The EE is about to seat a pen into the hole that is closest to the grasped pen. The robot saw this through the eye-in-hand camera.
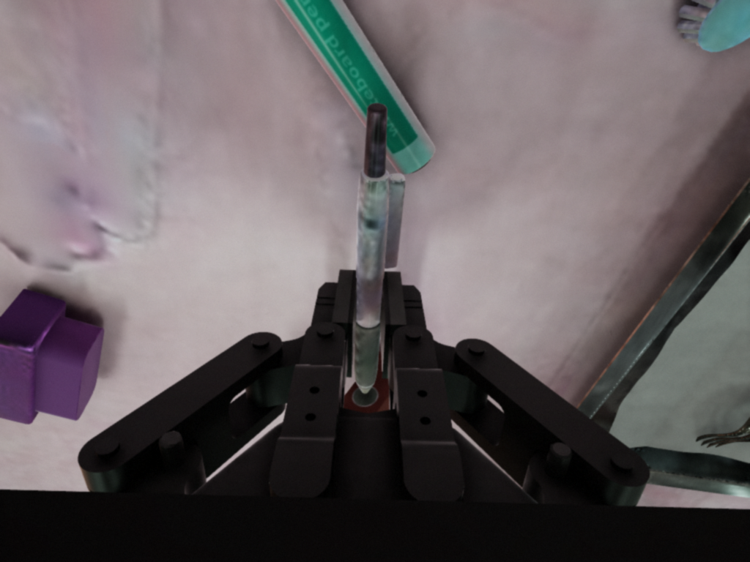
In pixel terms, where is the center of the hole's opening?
[365, 395]
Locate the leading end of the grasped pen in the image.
[364, 391]
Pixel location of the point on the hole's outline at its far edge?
[363, 386]
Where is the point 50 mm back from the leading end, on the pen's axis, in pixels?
[367, 323]
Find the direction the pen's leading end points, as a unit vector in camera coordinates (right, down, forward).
[-0.04, 0.69, 0.72]
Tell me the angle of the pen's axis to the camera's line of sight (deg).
31.7 deg
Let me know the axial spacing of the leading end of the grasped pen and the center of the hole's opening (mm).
4.3 mm
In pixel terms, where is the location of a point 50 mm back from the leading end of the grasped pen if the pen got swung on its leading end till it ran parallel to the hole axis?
[348, 313]
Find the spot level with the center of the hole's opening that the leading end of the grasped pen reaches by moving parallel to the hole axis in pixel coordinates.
[366, 396]
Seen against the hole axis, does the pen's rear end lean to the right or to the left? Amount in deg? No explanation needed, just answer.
right, 7.5 deg
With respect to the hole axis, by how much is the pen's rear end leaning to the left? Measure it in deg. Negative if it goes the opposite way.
-7.5
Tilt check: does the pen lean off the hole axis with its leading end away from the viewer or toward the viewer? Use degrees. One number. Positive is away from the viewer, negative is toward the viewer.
+8.6
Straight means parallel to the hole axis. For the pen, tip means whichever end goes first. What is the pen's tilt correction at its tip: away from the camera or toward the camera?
The tip needs 8.6° toward the camera.
